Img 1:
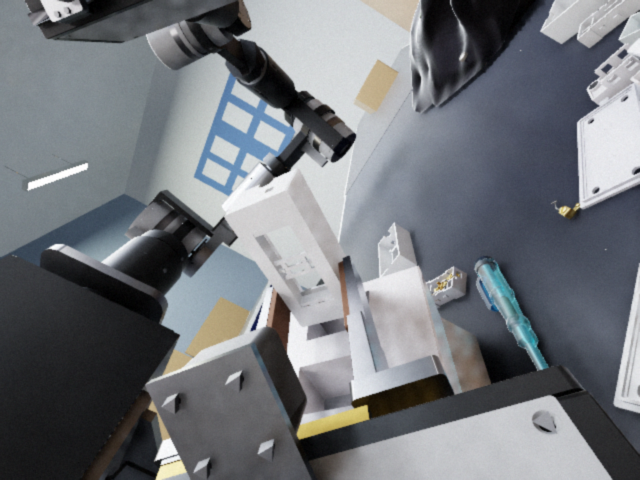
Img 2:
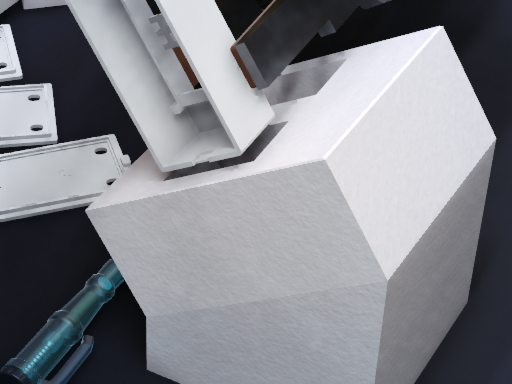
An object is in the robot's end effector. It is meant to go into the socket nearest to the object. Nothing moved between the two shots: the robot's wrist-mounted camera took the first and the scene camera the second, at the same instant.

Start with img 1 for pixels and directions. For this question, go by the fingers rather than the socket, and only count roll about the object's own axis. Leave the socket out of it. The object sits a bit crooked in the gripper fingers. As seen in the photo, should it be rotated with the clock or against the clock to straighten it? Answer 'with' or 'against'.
against

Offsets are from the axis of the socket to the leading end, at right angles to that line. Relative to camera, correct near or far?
Near

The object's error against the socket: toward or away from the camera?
Away

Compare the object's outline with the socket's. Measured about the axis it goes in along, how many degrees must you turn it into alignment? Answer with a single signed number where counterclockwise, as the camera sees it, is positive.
+2 degrees

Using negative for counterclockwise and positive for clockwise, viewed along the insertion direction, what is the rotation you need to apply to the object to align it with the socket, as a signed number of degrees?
-2°
